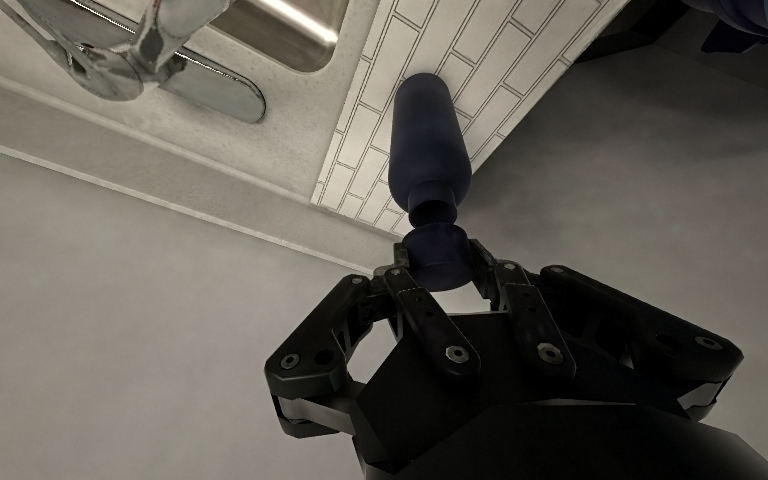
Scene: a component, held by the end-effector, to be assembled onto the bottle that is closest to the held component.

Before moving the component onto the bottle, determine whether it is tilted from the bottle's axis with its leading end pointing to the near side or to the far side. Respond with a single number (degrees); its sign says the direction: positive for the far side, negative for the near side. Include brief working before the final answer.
Leading end at (433, 241)
20 mm back along its center line: (438, 268)
If it were straight, that would be at (435, 266)
The difference has a component of 3.3 px to the far side
At about 0.96 px/mm, that's 3.3 / 0.96 = 3.4 mm
Its back end leans asin(3.4 / 20) = 10° that way, so its leading end points to the near side
So: -10
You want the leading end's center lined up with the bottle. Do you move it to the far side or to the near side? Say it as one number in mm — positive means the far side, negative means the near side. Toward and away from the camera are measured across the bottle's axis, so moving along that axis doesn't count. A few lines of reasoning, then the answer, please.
Leading end at (433, 241), bottle at (432, 216)
Gap along the axis ≈ 31.7 mm
Pushed straight on, it lands at (430, 208)
Its miss has a component of 8.1 px to the near side
Scale that way ≈ 0.99 px/mm
Offset = 8.1 / 0.99 = 8.2 mm
So: 8.2
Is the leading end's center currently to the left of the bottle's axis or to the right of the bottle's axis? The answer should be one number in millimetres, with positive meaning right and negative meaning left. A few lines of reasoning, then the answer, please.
Leading end at (433, 241), bottle at (432, 216)
Gap along the axis ≈ 31.7 mm
Pushed straight on, it lands at (430, 208)
Its miss has a component of 1.3 px left
Scale that way ≈ 1.36 px/mm
Offset = 1.3 / 1.36 = 1.0 mm
So: -1.0
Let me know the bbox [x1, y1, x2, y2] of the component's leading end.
[401, 221, 466, 256]
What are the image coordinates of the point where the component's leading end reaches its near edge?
(432, 222)
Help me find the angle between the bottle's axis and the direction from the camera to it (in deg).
44
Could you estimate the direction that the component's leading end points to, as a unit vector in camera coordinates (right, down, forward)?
[-0.04, -0.84, 0.54]
